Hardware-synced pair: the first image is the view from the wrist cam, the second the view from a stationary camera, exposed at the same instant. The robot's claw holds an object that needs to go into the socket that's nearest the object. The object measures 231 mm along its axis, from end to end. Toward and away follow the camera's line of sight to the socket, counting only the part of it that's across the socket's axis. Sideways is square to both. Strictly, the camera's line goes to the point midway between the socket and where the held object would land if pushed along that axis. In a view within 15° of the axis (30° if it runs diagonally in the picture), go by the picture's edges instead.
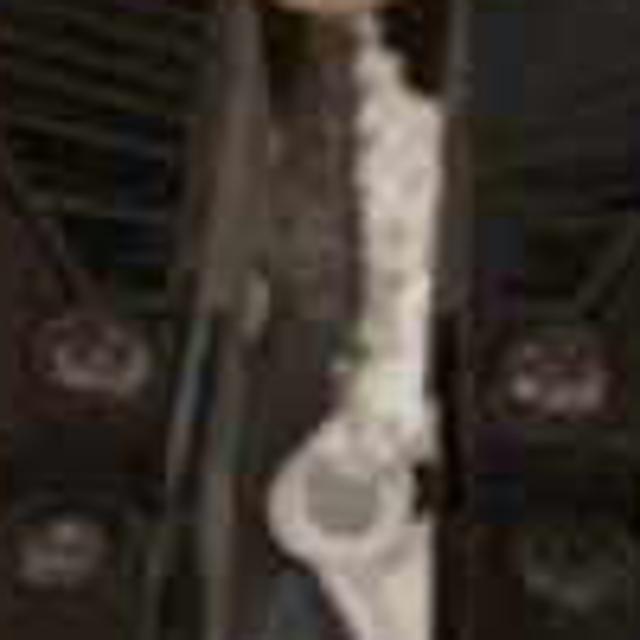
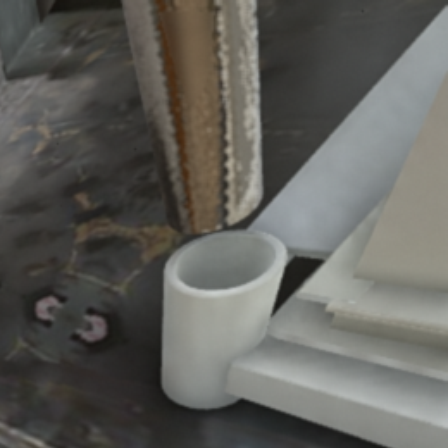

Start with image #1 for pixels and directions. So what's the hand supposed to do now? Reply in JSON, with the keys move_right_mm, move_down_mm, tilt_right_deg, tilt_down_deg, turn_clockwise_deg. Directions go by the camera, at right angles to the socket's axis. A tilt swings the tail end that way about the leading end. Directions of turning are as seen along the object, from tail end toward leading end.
{"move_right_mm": -2.2, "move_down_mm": 8.5, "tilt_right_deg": 7, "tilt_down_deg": 3, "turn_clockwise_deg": 0}
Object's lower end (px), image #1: [369, 430]
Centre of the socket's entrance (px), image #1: [350, 489]
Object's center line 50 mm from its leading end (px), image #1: [366, 379]
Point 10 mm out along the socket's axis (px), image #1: [357, 486]
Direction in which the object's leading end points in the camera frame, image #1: [0.03, 0.41, 0.91]
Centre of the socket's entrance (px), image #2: [222, 261]
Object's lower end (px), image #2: [212, 206]
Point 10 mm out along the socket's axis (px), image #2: [227, 228]
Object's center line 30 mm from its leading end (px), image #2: [197, 87]
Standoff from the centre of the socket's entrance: 9.2 mm
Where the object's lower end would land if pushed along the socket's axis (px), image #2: [208, 237]
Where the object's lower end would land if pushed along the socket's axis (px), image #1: [363, 435]
